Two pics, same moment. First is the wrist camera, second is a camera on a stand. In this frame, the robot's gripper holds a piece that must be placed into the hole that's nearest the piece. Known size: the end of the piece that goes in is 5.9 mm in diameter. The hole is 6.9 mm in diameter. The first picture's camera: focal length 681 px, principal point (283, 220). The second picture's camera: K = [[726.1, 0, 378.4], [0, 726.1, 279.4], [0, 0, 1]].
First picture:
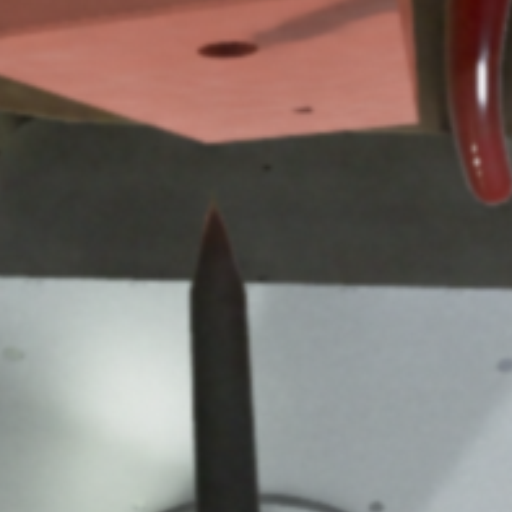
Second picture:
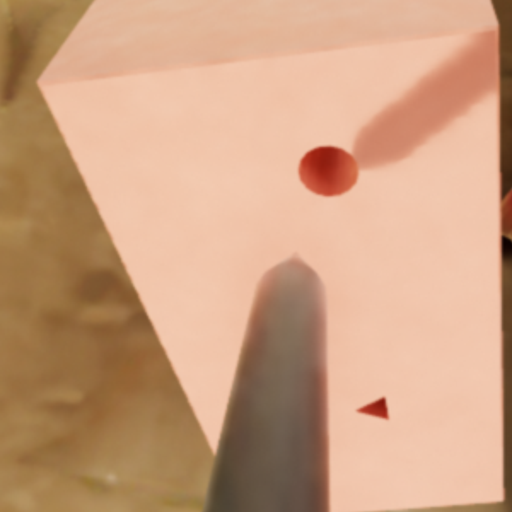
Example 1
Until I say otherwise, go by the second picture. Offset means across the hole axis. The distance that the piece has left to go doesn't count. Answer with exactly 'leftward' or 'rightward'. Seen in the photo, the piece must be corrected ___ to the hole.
rightward
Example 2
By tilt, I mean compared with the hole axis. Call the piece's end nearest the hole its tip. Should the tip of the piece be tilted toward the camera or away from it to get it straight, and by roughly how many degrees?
Toward the camera, 22°
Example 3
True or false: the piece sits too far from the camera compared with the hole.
False
